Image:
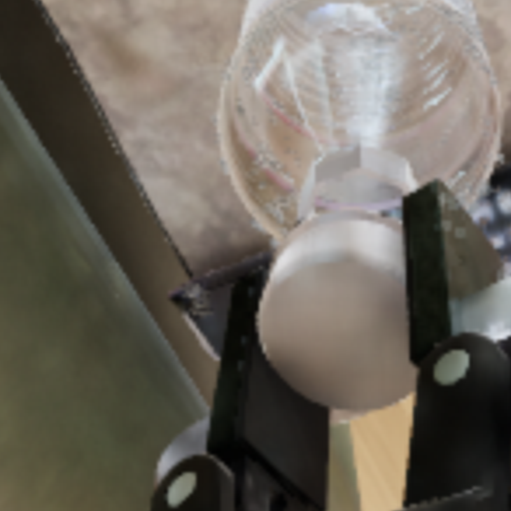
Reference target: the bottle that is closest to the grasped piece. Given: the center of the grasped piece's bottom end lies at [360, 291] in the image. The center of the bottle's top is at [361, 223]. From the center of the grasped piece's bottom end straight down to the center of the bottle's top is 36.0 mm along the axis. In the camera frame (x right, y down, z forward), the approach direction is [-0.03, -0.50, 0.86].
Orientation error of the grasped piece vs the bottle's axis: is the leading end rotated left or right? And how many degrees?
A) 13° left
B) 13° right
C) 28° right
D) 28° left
B

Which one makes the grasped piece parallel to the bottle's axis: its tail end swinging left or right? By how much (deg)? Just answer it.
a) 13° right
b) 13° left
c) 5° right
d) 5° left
a

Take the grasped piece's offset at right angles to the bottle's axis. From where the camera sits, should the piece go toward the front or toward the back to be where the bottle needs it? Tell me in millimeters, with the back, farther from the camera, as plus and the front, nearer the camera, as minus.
+9 mm

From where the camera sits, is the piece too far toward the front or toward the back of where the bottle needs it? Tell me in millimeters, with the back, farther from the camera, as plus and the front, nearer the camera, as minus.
-9 mm

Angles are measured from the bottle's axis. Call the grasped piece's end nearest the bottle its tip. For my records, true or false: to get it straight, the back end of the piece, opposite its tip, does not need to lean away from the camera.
False

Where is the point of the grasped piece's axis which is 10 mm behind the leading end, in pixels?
[346, 324]

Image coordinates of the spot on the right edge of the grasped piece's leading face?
[454, 299]

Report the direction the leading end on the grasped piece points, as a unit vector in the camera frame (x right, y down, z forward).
[0.19, -0.43, 0.88]

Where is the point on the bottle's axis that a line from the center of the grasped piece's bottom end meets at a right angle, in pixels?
[365, 336]

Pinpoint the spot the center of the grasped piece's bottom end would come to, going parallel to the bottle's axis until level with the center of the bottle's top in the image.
[357, 182]
